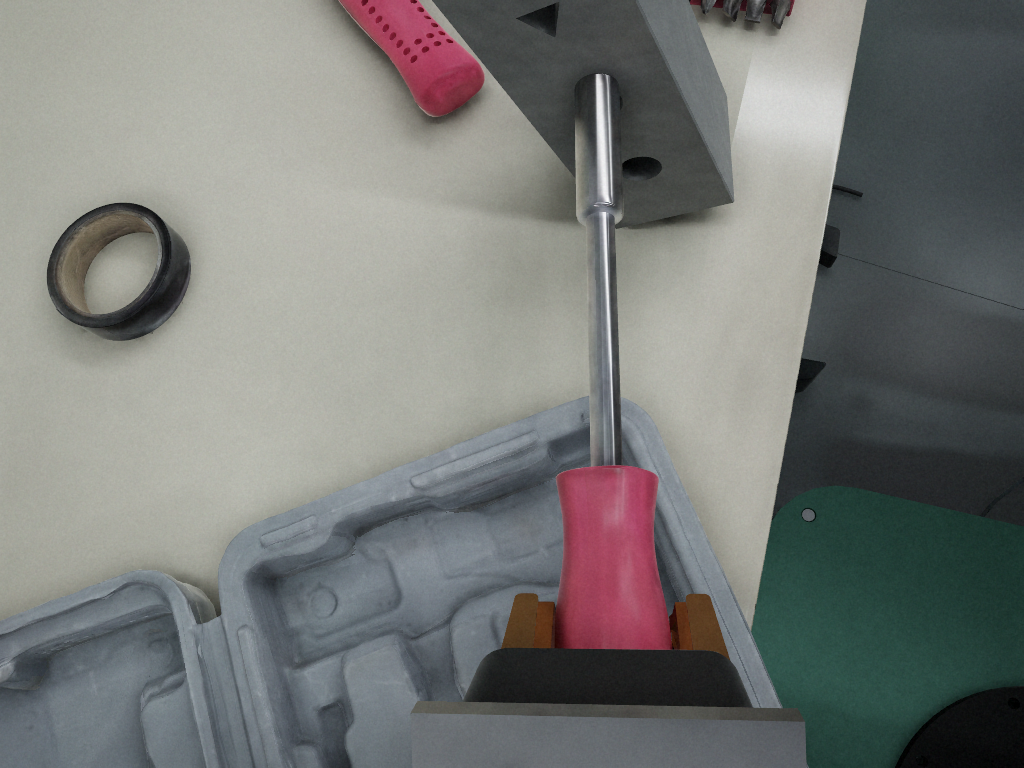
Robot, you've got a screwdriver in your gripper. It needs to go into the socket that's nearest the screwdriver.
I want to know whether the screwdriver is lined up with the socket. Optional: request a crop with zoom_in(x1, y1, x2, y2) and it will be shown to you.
zoom_in(510, 10, 730, 230)
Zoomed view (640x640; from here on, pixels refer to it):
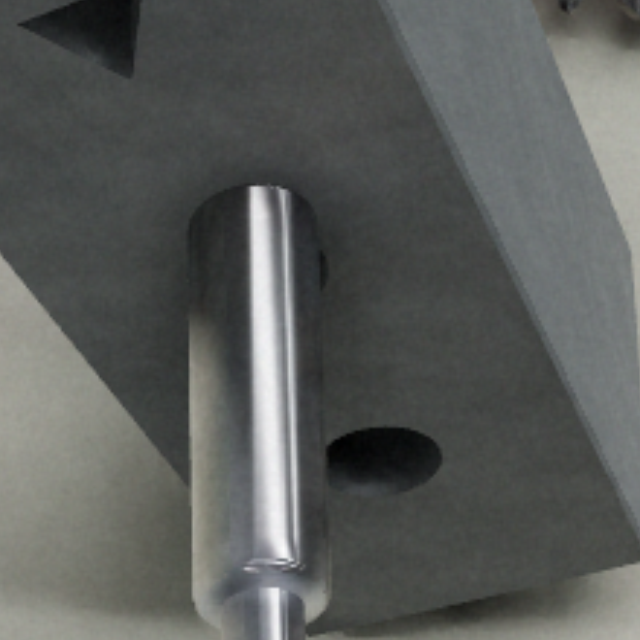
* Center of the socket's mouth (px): [257, 275]
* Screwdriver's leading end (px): [252, 225]
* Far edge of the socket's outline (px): [258, 319]
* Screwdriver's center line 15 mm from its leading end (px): [257, 390]
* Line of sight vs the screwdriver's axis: 51 degrees
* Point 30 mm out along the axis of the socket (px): [261, 606]
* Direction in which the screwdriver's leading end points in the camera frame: [0.01, -0.95, 0.30]
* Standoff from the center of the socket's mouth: 0.0002 m
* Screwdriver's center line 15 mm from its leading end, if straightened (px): [254, 391]
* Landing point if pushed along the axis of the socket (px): [252, 223]

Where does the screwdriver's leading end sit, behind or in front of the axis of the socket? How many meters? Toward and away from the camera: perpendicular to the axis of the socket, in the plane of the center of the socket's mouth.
In front, 0.0063 m

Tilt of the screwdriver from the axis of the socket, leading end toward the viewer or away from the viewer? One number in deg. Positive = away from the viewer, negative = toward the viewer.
0
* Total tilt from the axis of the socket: 1 degree
